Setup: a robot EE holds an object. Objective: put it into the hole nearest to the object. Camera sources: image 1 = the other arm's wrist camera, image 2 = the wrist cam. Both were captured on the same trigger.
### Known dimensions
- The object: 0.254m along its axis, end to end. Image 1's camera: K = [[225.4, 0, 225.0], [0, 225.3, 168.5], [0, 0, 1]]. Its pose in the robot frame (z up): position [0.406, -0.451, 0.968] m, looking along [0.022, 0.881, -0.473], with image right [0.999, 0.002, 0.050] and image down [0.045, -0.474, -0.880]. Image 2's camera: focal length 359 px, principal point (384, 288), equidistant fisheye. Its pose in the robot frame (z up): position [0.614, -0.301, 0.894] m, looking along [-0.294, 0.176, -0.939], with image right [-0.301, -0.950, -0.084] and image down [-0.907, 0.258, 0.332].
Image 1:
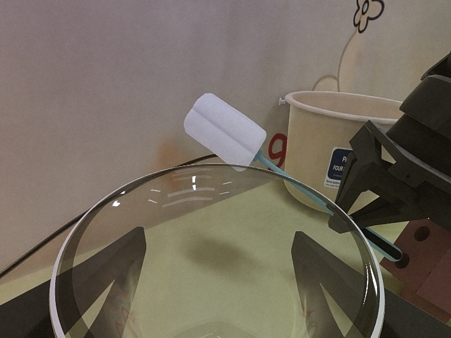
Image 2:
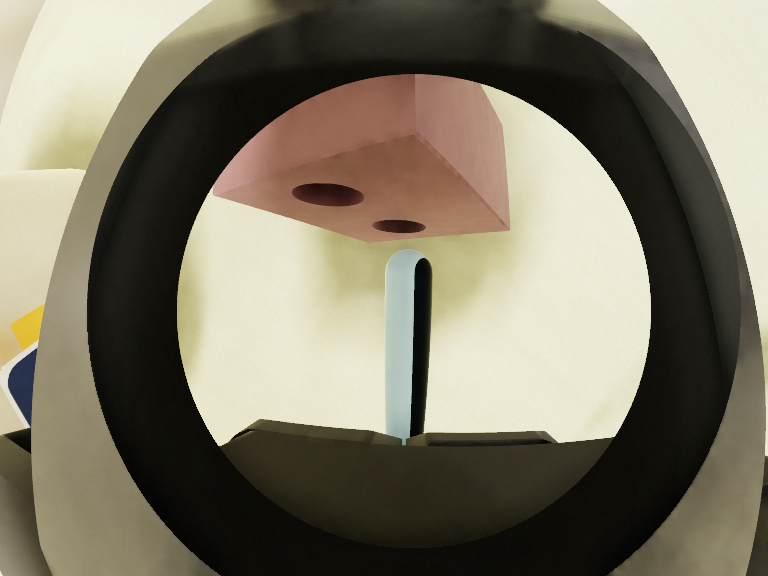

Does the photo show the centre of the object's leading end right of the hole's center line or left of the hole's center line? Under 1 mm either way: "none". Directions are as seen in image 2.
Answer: Right
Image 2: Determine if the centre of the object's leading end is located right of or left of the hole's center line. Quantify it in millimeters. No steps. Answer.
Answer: Right, 3.2 mm
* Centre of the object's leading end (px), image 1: (399, 257)
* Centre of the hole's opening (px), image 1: (402, 260)
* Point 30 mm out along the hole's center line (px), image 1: (376, 245)
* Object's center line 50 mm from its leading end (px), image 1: (359, 229)
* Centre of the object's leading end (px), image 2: (409, 249)
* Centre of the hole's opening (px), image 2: (399, 226)
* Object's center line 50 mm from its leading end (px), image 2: (402, 419)
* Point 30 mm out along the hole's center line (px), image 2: (397, 324)
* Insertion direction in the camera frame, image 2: [0.02, -1.00, 0.07]
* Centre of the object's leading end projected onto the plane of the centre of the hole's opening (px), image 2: (409, 224)
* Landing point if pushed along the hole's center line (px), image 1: (405, 261)
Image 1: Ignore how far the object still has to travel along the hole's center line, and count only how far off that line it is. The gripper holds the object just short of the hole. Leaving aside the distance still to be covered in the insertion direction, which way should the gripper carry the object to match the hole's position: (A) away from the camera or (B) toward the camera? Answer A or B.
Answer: A
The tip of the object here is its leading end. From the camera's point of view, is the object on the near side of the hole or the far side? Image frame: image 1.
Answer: The near side.
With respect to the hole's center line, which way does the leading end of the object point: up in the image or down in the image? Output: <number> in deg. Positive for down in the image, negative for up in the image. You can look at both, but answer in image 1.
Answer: 4
